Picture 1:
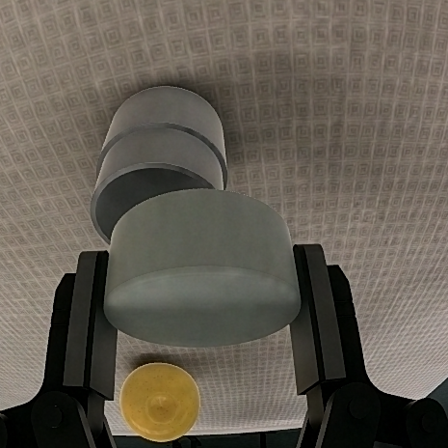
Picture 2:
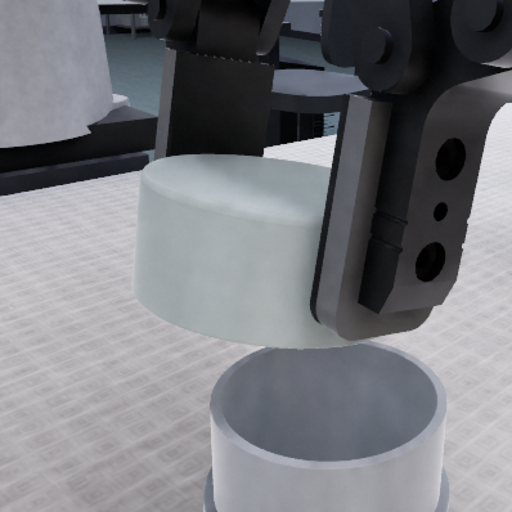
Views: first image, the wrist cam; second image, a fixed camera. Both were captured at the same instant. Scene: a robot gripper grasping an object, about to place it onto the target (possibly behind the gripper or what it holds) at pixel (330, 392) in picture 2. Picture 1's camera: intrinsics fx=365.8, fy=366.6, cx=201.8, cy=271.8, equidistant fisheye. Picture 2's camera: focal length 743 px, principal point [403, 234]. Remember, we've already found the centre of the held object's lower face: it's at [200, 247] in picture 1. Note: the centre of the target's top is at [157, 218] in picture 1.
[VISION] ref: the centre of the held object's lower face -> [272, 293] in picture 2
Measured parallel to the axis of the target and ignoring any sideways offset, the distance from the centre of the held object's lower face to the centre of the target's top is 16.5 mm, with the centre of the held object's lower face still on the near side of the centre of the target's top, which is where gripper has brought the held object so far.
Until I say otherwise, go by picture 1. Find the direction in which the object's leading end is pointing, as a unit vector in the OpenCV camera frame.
[-0.02, -0.88, 0.48]
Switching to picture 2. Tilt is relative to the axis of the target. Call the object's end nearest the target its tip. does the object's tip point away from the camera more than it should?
no
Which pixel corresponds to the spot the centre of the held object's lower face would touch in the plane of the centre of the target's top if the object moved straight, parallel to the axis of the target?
[273, 367]
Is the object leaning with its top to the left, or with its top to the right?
Top to the right
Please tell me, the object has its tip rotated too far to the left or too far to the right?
Too far to the left.
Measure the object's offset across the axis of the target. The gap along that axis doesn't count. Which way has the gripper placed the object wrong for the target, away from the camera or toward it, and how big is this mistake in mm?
Away from the camera, 9.5 mm.
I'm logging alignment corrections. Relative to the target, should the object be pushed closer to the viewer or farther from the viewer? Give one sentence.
It should be pushed closer to the viewer.
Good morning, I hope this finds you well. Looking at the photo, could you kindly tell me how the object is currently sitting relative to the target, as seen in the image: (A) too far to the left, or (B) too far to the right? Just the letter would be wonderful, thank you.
A
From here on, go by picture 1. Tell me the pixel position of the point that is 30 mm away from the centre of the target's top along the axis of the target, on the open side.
[150, 294]
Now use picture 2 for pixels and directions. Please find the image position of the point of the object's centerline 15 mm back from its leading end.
[282, 219]
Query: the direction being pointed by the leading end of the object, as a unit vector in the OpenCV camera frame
[-0.16, 0.96, 0.24]
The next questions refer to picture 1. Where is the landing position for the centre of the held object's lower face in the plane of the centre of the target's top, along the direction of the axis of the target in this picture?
[200, 209]
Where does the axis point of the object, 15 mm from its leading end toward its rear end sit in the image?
[202, 295]
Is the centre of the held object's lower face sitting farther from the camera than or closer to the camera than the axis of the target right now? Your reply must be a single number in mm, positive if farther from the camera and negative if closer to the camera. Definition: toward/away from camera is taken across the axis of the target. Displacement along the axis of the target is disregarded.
-5.1
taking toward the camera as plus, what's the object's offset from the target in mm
+5.1 mm
